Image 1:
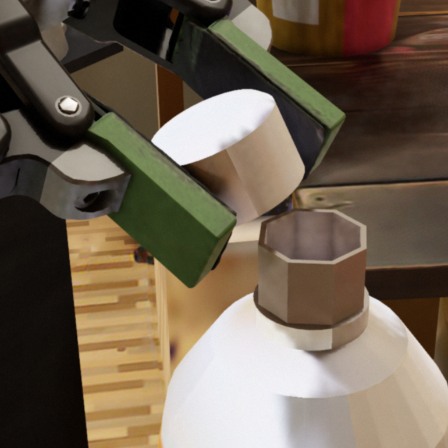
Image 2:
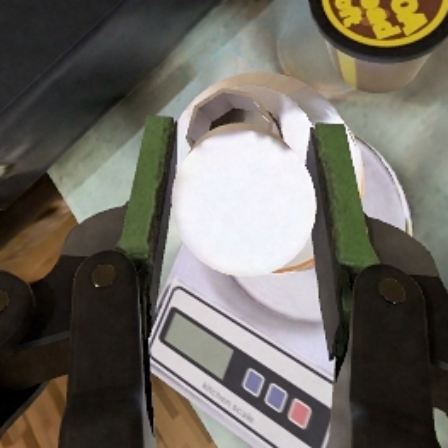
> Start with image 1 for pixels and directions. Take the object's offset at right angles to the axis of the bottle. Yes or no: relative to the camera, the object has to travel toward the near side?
Yes
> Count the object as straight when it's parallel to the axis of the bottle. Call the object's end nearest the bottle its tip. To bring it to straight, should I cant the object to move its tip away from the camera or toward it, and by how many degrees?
Tip away from the camera, 2°
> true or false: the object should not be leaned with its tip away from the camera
false
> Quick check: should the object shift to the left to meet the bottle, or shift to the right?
It should shift to the right.
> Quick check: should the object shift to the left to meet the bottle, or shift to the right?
It should shift to the right.
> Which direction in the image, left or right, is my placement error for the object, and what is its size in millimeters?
Left, 17.2 mm
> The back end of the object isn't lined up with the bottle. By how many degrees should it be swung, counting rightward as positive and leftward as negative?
+23°
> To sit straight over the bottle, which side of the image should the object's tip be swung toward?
Left
